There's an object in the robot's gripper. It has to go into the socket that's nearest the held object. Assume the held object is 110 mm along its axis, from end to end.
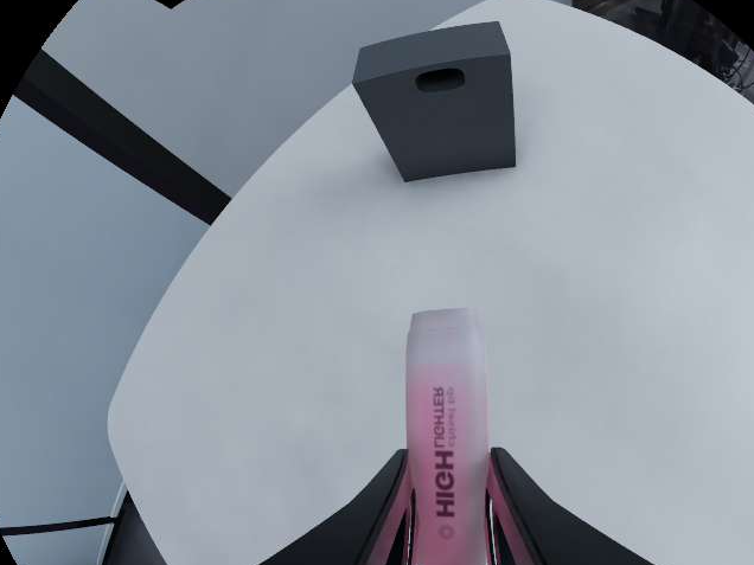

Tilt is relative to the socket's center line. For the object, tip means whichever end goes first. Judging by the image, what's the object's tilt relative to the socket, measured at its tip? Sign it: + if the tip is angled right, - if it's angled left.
2°
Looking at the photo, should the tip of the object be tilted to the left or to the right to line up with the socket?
To the left.
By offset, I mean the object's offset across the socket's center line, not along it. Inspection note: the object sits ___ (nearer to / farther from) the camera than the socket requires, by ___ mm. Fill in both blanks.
Nearer to, 15.7 mm
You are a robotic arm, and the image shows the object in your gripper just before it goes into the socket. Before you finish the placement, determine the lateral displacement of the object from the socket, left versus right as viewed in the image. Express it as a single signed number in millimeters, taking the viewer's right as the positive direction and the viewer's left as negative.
-2.9 mm
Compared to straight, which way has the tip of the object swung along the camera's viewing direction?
Toward the camera
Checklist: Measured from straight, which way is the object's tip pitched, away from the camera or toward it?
The tip is pitched 2° toward the camera.
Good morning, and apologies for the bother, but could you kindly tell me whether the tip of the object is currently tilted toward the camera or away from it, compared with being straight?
Toward
